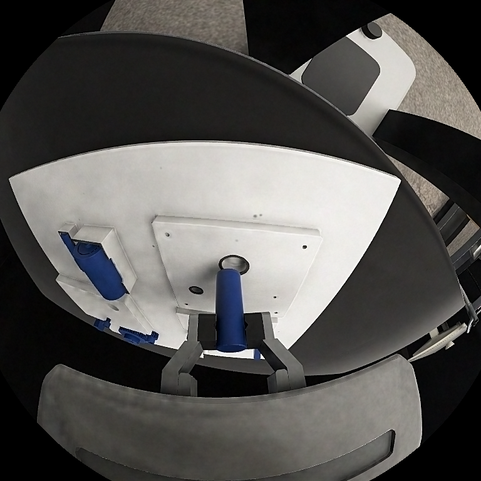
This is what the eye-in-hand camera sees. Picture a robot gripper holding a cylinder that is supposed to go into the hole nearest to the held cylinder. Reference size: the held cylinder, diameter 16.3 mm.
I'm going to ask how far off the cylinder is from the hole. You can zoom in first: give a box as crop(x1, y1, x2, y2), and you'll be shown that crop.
crop(150, 250, 290, 390)
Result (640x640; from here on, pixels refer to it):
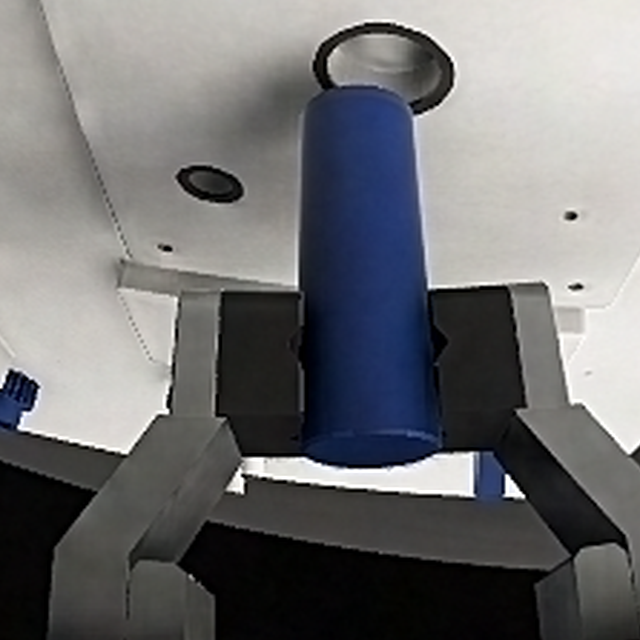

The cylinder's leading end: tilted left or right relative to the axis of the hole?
Left

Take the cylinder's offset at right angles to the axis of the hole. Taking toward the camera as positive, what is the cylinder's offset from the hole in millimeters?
1.6 mm

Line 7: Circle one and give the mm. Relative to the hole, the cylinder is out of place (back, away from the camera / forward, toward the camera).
Forward, toward the camera, 1.6 mm

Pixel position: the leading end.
x=356, y=117

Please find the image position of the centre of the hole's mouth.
x=383, y=73

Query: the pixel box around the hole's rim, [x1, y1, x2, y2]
[326, 33, 440, 109]

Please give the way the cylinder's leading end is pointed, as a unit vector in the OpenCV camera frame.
[-0.07, -0.66, 0.75]

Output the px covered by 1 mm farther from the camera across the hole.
4.2

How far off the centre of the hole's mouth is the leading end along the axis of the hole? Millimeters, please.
10.6 mm

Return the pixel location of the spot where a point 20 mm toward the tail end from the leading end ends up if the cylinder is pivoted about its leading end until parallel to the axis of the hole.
x=341, y=234

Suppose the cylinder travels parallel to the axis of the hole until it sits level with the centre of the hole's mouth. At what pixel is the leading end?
x=364, y=63
